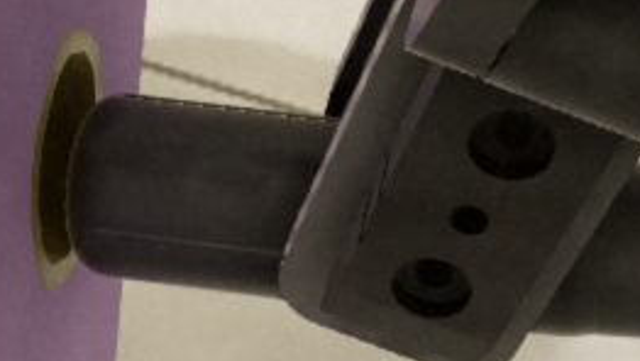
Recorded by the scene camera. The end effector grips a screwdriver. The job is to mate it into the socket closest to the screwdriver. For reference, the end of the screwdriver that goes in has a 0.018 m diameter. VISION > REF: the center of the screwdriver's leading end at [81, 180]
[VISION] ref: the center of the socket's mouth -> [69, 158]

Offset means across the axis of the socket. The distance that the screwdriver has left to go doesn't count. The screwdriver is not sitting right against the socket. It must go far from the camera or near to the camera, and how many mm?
Near to the camera, by 2.6 mm.
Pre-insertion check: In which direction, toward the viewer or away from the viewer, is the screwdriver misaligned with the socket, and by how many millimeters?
Away from the viewer, 2.6 mm
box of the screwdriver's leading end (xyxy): [57, 97, 102, 262]
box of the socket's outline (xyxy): [38, 52, 96, 264]
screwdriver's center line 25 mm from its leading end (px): [335, 212]
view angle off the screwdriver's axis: 75.9°
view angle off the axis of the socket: 76.0°
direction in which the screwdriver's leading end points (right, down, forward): [-0.98, -0.13, 0.12]
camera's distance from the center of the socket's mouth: 16.5 cm
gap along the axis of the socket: 0.8 mm
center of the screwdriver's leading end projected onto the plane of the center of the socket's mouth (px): [73, 179]
